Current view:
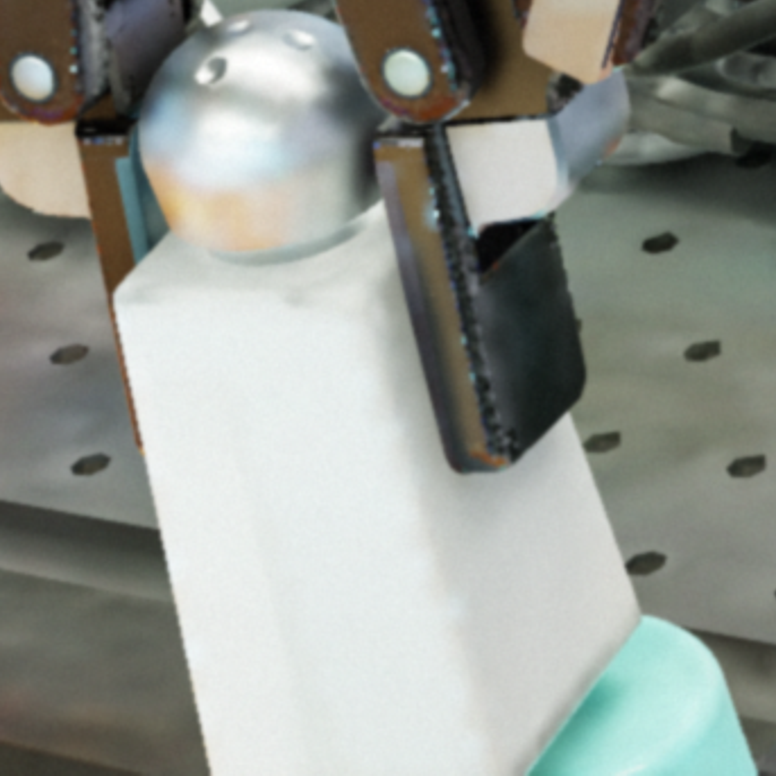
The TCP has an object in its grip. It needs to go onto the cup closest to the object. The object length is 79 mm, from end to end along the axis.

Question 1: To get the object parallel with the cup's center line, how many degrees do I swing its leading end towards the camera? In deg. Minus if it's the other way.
-1
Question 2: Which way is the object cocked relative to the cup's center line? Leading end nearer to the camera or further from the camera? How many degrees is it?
1° nearer
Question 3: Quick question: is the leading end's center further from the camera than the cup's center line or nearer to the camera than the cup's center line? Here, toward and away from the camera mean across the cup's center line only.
nearer
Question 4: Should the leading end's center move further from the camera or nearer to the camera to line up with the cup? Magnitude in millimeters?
2.8 mm further
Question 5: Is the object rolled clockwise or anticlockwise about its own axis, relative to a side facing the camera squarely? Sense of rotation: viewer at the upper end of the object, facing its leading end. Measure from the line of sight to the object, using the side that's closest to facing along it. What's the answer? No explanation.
clockwise
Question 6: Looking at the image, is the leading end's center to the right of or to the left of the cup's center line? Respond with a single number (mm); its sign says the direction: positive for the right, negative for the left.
-10.8
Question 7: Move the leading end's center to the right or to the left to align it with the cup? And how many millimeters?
10.8 mm right
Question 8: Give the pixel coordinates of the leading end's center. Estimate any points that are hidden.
(430, 705)
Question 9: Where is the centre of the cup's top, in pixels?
(538, 704)
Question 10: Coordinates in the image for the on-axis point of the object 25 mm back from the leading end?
(372, 499)
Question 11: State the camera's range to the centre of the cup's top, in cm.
70.7 cm
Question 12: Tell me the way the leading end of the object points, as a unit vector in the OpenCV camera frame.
[0.25, 0.87, 0.43]
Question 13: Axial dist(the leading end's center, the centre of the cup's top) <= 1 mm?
no
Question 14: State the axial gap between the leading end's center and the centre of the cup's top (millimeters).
5.1
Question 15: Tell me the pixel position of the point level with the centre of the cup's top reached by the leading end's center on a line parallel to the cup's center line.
(442, 746)
